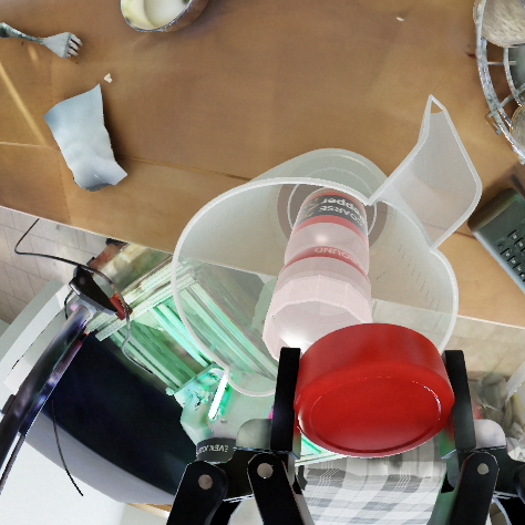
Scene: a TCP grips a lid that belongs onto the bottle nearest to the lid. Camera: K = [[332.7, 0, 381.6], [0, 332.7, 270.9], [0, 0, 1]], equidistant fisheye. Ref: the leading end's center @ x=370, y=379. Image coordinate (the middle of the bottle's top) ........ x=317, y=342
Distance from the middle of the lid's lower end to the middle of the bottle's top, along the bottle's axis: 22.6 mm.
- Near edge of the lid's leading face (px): x=377, y=320
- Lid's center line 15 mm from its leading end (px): x=373, y=410
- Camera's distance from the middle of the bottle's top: 14.4 cm
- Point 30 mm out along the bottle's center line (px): x=310, y=400
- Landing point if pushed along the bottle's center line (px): x=368, y=336
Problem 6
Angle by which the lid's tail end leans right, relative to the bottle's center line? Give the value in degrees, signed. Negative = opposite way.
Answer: 2
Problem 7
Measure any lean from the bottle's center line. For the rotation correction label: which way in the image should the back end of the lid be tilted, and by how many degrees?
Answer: Left, 2°
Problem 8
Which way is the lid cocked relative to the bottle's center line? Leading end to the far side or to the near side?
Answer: Far side
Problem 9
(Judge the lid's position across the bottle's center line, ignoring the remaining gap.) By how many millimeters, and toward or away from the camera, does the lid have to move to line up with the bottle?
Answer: 5 mm away from the camera.
